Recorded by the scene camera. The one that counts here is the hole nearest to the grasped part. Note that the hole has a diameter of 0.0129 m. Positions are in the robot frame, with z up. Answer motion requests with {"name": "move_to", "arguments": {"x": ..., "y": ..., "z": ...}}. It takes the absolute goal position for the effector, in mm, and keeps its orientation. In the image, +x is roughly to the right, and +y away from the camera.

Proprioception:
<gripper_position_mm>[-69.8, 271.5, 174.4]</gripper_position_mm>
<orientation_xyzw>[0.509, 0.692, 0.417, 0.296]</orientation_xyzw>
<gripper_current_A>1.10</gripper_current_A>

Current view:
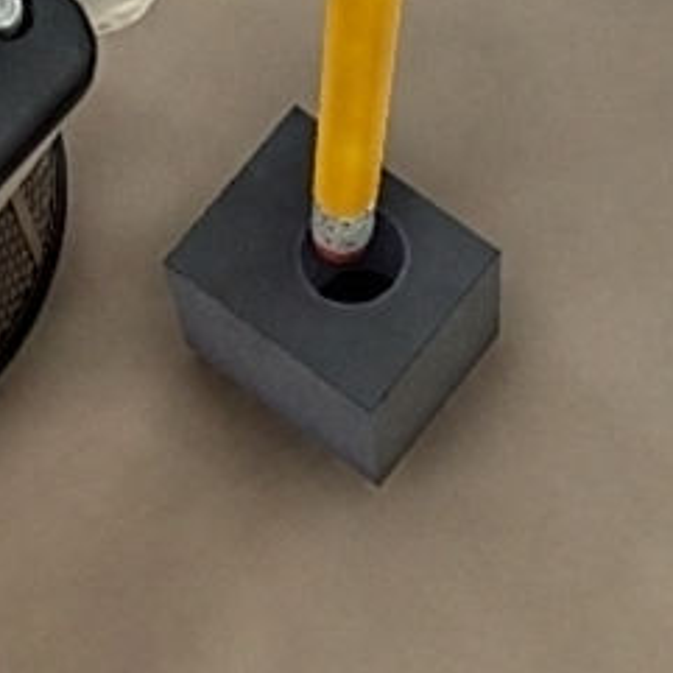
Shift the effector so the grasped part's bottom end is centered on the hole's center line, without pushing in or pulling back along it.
{"name": "move_to", "arguments": {"x": -68.5, "y": 269.7, "z": 174.4}}
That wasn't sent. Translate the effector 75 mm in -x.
{"name": "move_to", "arguments": {"x": -144.8, "y": 271.5, "z": 174.4}}
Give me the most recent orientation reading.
[0.509, 0.692, 0.417, 0.296]
